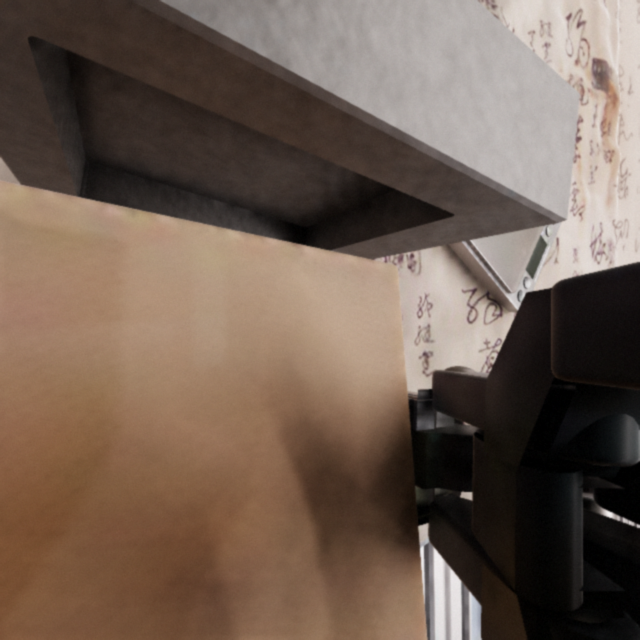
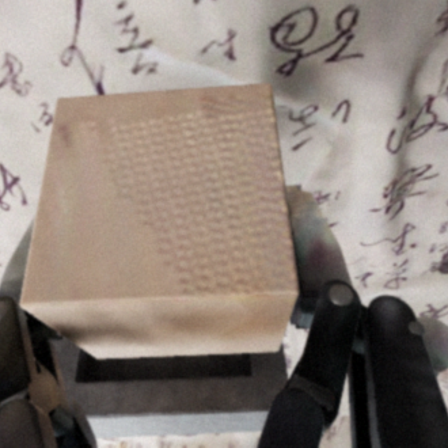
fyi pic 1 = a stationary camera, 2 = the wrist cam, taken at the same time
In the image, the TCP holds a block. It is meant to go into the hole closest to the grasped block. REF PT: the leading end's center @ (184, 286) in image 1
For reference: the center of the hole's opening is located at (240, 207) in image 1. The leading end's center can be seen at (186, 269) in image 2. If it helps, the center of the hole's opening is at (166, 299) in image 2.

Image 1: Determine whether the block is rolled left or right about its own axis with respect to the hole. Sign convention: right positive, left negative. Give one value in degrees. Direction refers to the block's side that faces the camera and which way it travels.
1
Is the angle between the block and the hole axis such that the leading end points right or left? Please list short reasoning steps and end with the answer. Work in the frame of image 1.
Leading end at (184, 286)
50 mm back along its center line: (172, 566)
If it were straight, that would be at (146, 542)
The difference has a component of 31.4 px right
At about 5.93 px/mm, that's 31.4 / 5.93 = 5.3 mm
Its back end leans asin(5.3 / 50) = 6° that way, so its leading end points left
Answer: Left
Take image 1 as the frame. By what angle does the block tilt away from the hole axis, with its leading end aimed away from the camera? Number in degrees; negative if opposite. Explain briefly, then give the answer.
If it were straight, the block would be seen about 85° from end-on
It's seen about 74° from end-on
Its back end leans 85 - 74 = 11° closer to the camera, so its leading end points farther from the camera
Answer: 11
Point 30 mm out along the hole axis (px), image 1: (219, 349)
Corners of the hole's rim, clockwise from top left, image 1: (25, 32), (457, 215), (302, 258), (79, 201)
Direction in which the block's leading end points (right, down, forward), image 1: [-0.03, -0.98, 0.20]
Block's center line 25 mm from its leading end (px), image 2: (177, 239)
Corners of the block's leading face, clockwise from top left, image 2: (110, 201), (263, 192), (279, 352), (95, 359)
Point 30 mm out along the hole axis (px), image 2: (159, 254)
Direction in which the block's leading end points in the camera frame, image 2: [0.07, 0.49, 0.87]
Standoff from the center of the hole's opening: 18.4 mm
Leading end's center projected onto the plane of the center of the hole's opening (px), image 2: (188, 295)
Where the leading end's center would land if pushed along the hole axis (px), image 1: (198, 196)
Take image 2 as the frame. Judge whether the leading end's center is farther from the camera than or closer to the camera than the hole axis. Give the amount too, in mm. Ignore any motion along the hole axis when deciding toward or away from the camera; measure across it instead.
0.4 mm farther
